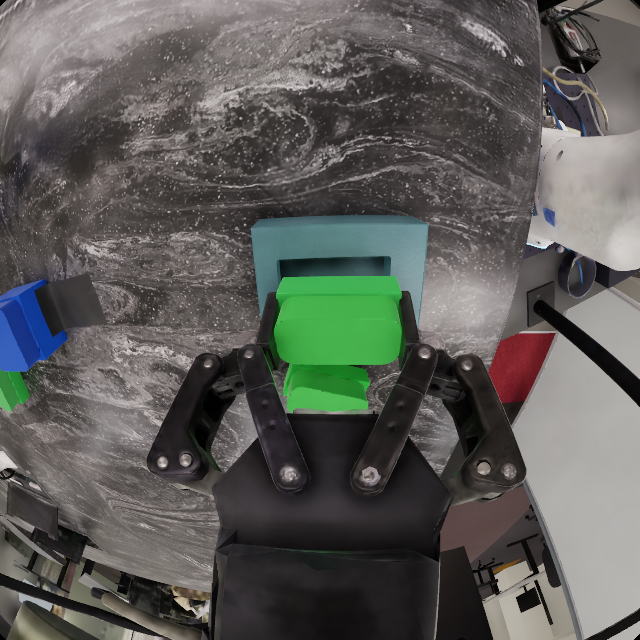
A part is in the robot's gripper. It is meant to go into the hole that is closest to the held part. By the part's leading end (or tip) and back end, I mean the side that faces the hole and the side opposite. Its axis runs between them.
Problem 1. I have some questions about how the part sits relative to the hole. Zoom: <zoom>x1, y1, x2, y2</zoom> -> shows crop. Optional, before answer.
<zoom>220, 200, 430, 410</zoom>
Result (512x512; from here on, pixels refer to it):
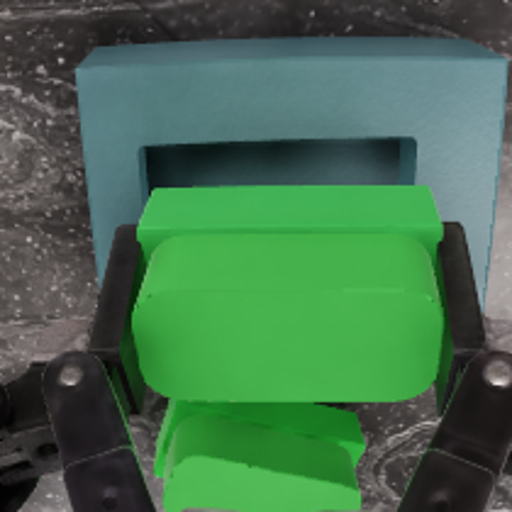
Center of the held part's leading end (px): (292, 244)
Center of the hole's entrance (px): (280, 209)
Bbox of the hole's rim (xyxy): [136, 137, 417, 280]
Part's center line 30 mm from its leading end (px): (288, 322)
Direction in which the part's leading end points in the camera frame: [0.08, -0.57, 0.82]
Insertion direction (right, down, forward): [-0.04, -0.45, 0.89]
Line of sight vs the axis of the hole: 21°
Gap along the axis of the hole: 11 mm
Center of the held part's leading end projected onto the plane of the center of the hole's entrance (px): (287, 227)
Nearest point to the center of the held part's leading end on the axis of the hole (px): (284, 226)
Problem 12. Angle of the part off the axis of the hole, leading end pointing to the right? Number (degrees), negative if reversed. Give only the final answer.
8
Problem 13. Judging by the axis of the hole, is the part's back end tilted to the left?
Yes
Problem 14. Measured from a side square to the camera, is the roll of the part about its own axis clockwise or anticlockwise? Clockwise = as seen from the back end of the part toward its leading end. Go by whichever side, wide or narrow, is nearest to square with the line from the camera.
Anticlockwise
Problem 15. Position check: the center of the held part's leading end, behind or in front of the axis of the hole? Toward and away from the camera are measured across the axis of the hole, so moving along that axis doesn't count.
Behind
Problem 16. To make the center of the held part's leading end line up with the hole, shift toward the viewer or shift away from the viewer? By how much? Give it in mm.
Toward, 5 mm
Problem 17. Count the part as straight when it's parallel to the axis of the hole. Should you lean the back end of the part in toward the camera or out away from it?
toward
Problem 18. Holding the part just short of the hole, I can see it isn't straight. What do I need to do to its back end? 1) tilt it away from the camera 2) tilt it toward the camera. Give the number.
2
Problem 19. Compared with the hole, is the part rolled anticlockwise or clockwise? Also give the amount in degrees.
Anticlockwise, 1°
